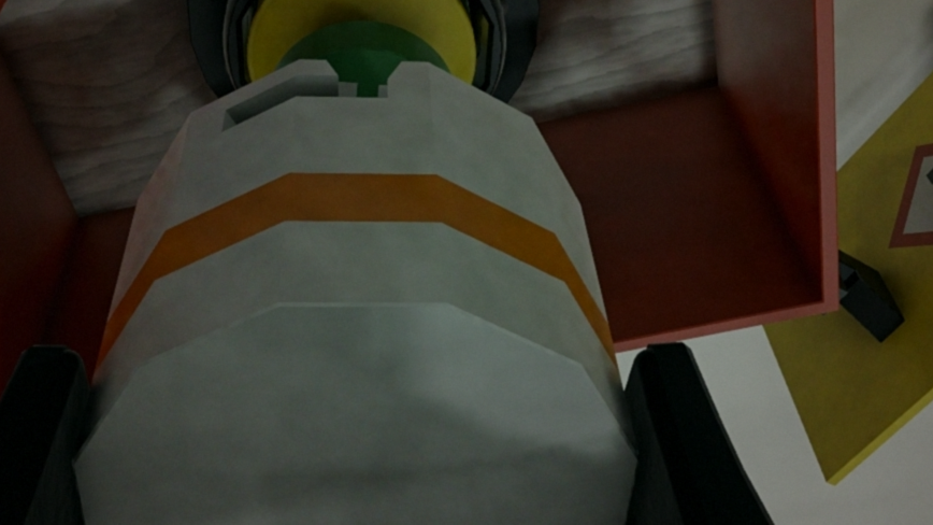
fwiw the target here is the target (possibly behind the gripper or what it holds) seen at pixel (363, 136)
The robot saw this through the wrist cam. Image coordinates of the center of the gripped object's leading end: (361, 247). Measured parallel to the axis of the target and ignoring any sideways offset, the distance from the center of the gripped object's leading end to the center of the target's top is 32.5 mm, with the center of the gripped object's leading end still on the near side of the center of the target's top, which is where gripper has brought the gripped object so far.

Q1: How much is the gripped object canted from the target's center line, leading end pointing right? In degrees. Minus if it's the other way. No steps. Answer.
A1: 0.5
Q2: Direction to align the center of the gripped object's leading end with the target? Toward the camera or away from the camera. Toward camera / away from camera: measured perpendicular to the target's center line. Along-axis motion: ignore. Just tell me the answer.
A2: away
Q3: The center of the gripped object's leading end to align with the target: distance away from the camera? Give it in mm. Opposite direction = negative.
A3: 2
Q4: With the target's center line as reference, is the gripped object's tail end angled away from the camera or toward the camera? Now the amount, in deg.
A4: 1.0° away
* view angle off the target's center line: 32.2°
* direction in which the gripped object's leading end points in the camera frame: [-0.06, -0.60, 0.80]
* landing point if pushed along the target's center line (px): (360, 128)
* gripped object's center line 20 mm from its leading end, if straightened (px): (362, 339)
